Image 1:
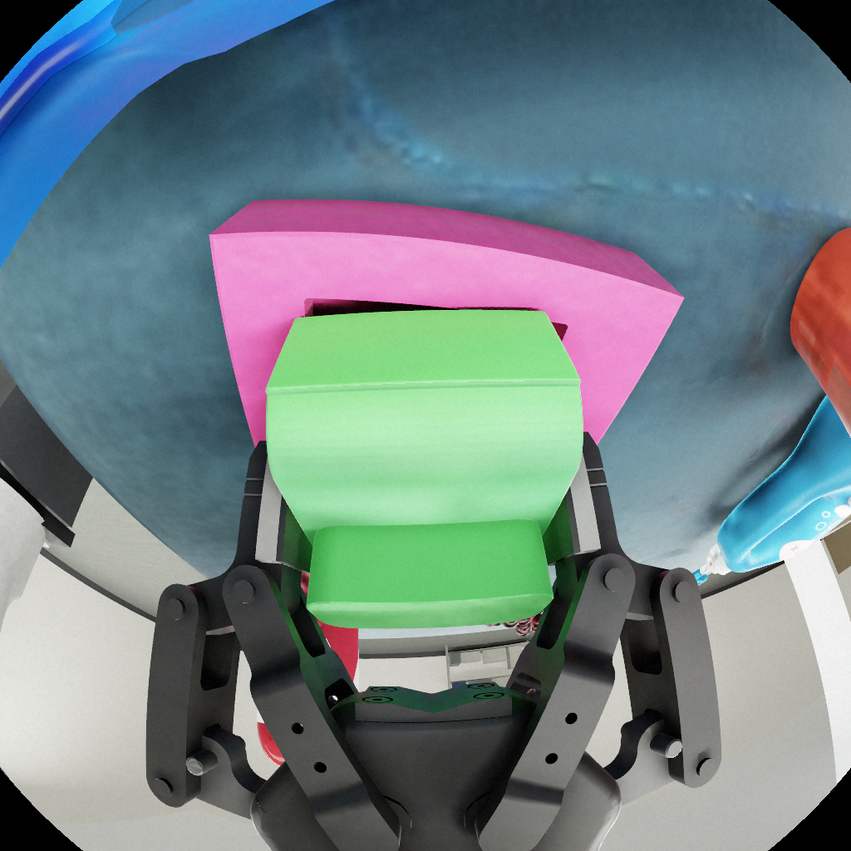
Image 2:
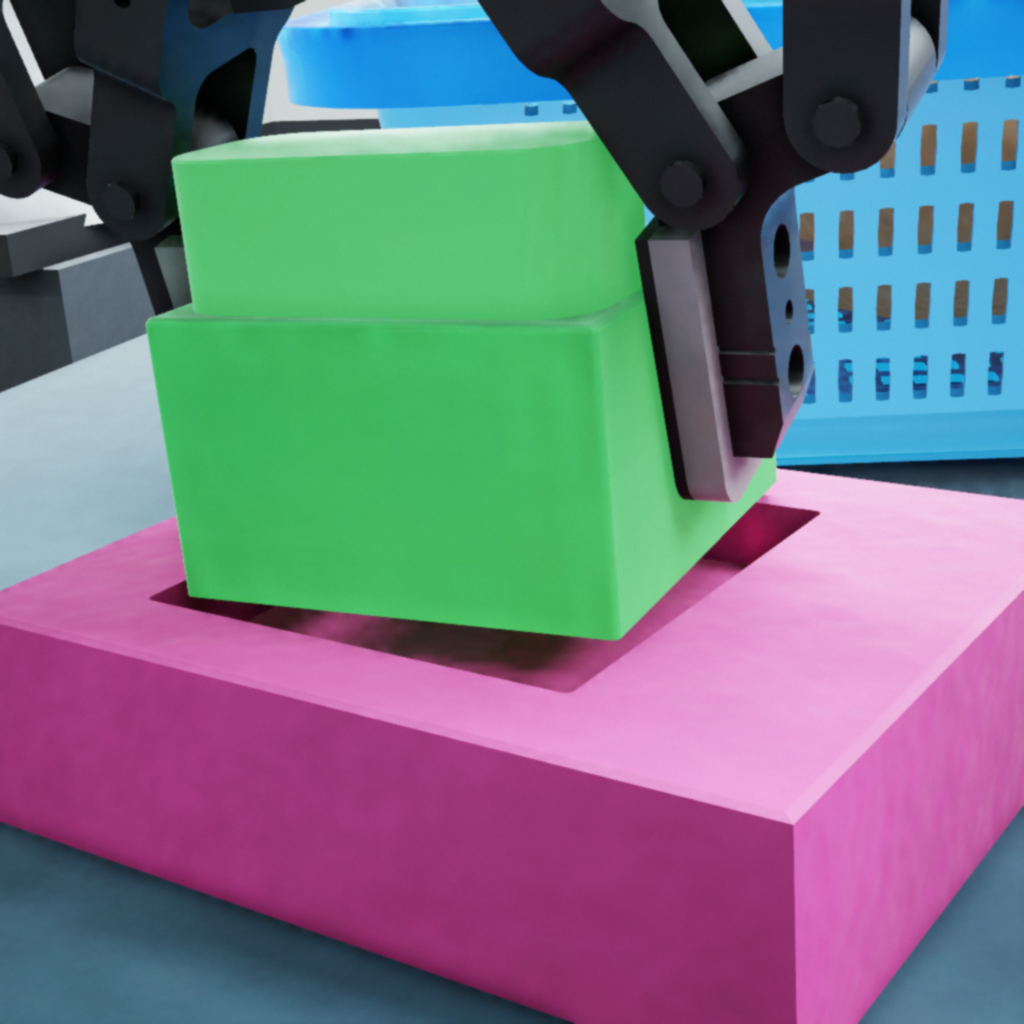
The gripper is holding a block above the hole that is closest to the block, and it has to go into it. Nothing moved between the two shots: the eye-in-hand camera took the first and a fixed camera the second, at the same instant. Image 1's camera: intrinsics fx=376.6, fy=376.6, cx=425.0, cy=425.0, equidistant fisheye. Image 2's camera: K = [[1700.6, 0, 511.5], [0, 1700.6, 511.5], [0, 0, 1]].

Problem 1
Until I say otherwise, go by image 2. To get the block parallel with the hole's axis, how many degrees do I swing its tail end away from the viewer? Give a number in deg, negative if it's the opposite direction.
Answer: -1

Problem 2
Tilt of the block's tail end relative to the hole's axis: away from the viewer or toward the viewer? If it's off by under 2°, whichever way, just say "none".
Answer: none

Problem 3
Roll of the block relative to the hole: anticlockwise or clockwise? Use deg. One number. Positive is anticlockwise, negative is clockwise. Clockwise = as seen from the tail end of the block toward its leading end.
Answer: 9

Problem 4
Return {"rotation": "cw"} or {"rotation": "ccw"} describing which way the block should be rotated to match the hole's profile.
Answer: {"rotation": "cw"}

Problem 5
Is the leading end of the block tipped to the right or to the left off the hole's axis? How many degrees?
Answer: right, 1°

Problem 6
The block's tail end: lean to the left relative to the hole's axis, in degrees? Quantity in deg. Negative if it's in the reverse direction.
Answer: 1

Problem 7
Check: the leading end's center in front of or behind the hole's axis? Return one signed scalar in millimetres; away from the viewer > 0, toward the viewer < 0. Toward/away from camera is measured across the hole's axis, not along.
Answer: 3

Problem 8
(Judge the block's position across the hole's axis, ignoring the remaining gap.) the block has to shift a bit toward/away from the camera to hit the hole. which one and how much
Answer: toward, 3 mm
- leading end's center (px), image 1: (422, 404)
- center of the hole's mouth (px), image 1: (424, 406)
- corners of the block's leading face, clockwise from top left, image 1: (293, 318), (547, 311), (510, 463), (336, 469)
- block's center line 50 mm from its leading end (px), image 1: (429, 571)
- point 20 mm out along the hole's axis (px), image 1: (429, 459)
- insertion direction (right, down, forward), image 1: [-0.06, -0.73, 0.68]
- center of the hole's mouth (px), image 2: (494, 554)
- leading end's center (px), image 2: (497, 534)
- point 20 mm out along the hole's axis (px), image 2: (484, 415)
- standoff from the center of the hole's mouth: 2 mm
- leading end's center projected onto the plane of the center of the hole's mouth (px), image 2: (498, 546)
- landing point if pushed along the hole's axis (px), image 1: (422, 399)
